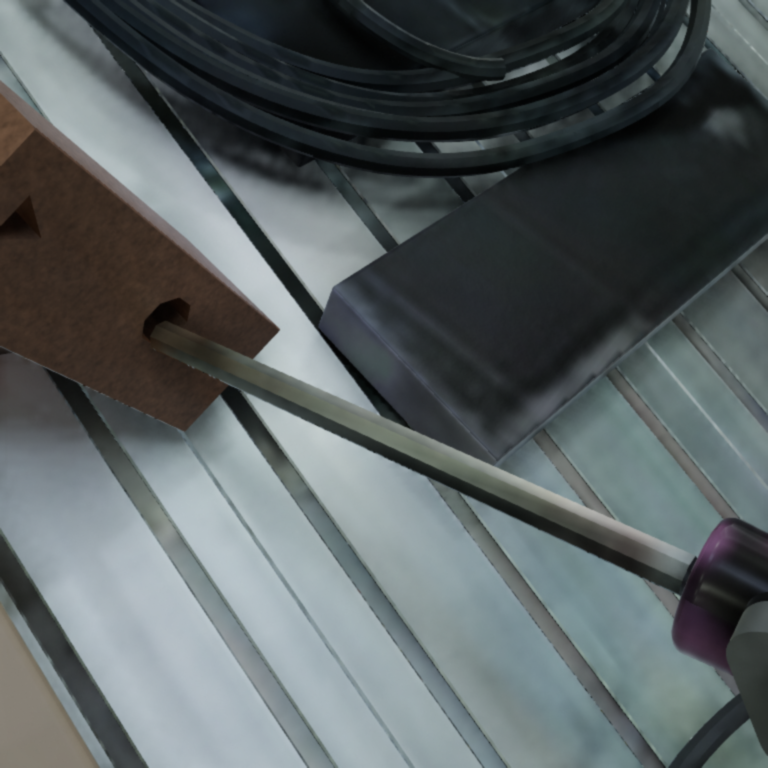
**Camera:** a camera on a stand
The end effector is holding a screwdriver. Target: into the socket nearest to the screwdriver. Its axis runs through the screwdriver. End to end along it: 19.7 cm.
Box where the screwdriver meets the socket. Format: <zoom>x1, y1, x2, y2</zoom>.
<zoom>80, 230, 360, 510</zoom>
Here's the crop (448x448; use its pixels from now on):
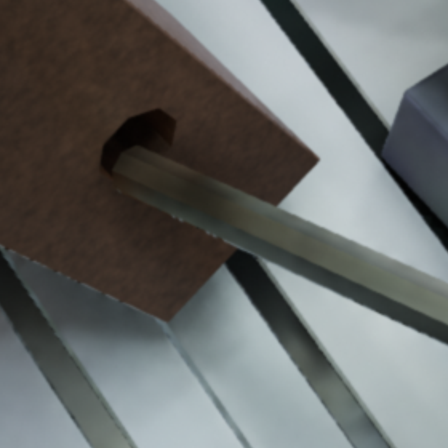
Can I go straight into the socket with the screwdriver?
No. Swing the screwdriver's tail end 17° left and 9° away from the camera, pivoting on its leading end. Shift the screwdriver 2 mm right. Then guide it straight in.
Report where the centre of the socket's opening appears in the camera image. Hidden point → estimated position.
(138, 146)
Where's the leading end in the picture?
(131, 170)
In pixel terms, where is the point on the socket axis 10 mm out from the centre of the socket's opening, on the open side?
(190, 200)
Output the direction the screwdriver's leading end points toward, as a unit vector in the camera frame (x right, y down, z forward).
[-0.81, -0.34, 0.48]
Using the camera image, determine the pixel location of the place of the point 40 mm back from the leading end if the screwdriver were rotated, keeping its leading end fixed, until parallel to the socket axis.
(354, 406)
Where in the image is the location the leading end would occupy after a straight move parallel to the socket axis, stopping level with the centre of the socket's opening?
(124, 163)
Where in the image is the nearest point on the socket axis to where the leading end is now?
(144, 153)
